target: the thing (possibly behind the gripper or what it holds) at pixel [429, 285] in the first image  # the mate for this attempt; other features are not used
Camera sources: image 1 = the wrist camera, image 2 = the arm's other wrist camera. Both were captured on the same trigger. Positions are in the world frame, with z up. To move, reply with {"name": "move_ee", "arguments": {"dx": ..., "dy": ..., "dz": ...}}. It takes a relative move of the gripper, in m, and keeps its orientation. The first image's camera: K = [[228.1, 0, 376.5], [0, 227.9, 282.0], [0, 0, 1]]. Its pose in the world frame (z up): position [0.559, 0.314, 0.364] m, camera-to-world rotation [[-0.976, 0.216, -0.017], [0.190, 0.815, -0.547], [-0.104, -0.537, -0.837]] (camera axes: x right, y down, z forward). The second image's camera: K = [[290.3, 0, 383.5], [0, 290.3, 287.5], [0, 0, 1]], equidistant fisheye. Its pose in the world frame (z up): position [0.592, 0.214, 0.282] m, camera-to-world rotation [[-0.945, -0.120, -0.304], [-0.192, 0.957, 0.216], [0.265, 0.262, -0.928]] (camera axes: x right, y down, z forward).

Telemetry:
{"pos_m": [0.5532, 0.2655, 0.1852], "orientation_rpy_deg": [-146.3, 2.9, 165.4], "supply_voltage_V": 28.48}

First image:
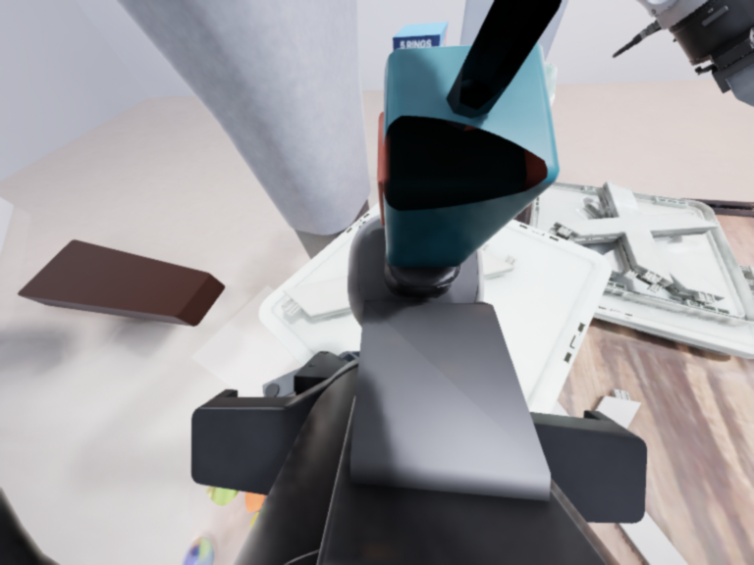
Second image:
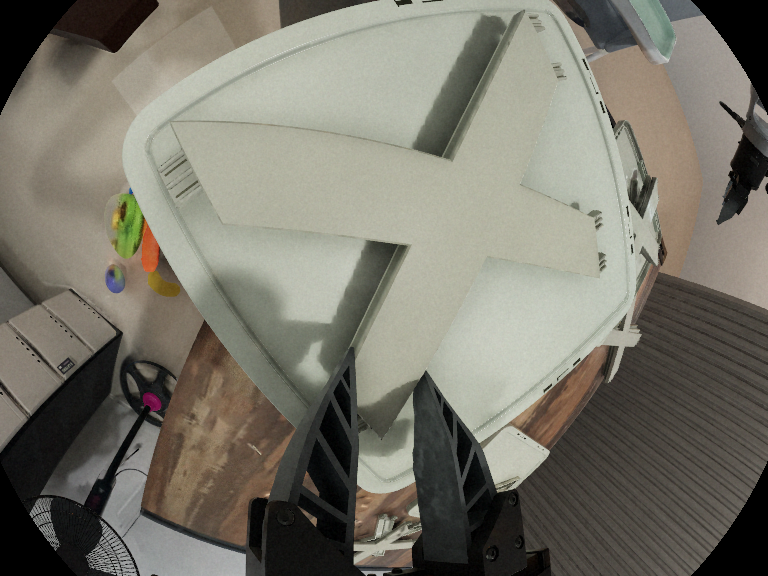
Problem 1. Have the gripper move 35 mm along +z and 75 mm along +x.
{"name": "move_ee", "arguments": {"dx": 0.0750, "dy": 0.0000, "dz": 0.0350}}
